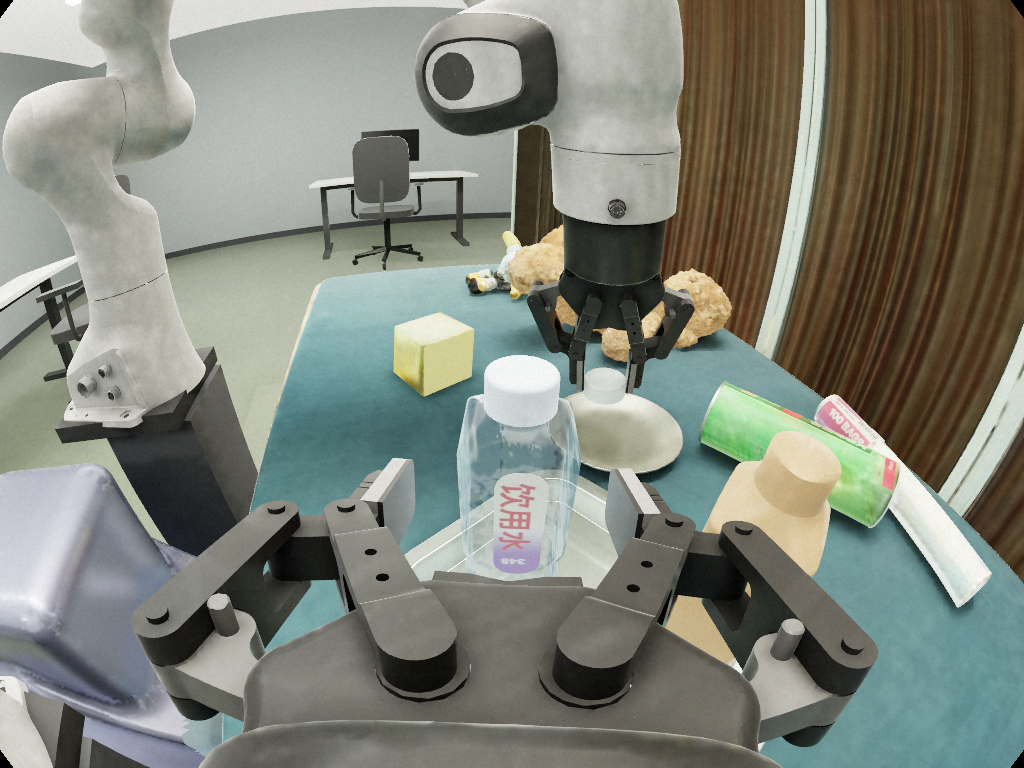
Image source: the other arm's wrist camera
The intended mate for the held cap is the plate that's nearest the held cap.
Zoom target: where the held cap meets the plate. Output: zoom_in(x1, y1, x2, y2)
zoom_in(460, 330, 730, 600)
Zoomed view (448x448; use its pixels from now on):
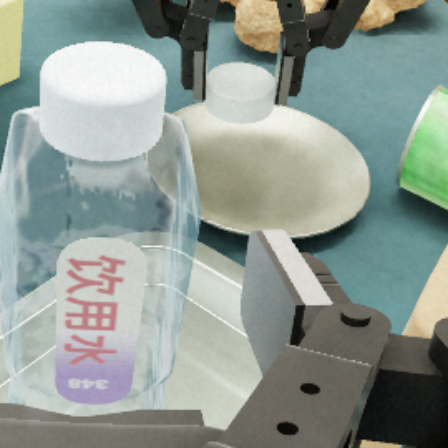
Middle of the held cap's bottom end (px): [239, 104]
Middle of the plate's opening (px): [259, 159]
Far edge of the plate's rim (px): [268, 103]
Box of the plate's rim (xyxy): [150, 100, 366, 233]
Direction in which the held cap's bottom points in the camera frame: [0.03, 0.84, 0.54]
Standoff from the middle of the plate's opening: 29.8 mm
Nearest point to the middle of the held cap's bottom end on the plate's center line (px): [268, 116]
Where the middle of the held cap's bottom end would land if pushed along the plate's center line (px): [231, 147]
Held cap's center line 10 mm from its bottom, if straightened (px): [241, 88]
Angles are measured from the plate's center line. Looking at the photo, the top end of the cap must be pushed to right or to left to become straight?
right
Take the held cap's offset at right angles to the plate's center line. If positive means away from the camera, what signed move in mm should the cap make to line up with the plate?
-6.9 mm
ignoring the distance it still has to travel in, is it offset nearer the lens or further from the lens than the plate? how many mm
further from the lens, 6.9 mm
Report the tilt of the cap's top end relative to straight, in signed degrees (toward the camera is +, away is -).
+2.7°
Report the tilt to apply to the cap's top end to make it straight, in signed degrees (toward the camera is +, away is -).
-2.7°
